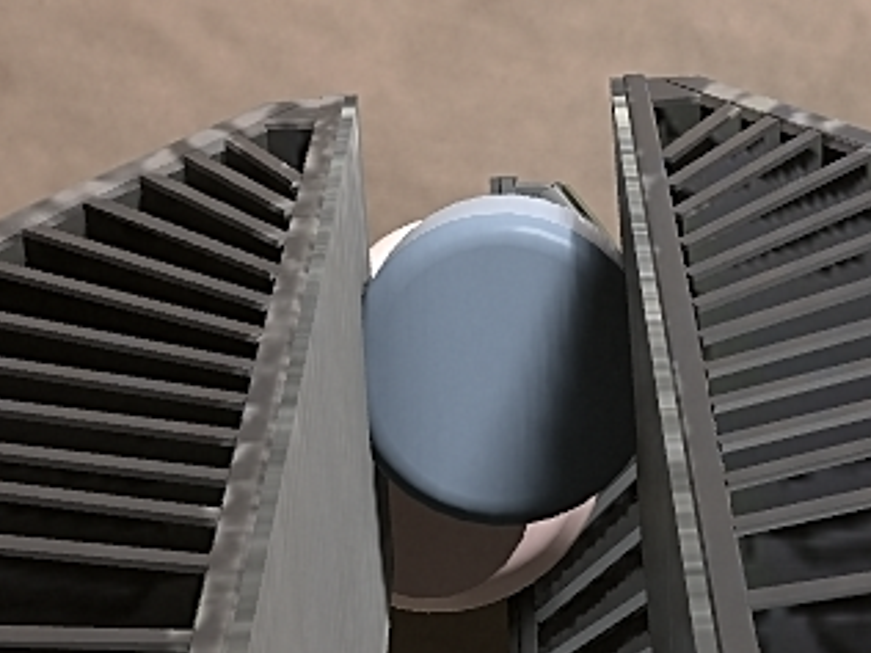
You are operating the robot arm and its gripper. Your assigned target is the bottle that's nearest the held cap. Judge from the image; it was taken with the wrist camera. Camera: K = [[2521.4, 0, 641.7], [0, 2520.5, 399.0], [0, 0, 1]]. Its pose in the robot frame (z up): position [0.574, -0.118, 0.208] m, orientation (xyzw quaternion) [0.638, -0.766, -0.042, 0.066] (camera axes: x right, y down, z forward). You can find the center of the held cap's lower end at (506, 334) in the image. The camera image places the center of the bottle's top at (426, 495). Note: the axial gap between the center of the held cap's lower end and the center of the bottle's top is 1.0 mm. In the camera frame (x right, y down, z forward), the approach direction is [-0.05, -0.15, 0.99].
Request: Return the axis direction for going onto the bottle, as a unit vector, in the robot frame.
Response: [0.00, 0.00, -1.00]

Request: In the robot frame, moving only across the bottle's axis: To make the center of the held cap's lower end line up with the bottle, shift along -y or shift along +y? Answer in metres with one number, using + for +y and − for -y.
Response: +0.0059

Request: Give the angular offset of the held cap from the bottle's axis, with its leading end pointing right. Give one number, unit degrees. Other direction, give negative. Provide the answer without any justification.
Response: +1

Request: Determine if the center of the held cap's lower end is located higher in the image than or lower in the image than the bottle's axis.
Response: higher

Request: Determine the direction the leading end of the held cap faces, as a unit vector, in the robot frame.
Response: [0.00, -0.01, -1.00]

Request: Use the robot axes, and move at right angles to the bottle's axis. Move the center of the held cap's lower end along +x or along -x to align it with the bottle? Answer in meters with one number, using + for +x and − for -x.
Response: -0.0080
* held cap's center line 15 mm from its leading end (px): (501, 373)
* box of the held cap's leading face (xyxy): [364, 193, 647, 474]
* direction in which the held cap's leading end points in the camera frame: [-0.04, -0.15, 0.99]
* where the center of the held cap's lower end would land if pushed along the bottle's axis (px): (506, 332)
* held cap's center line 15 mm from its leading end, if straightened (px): (504, 373)
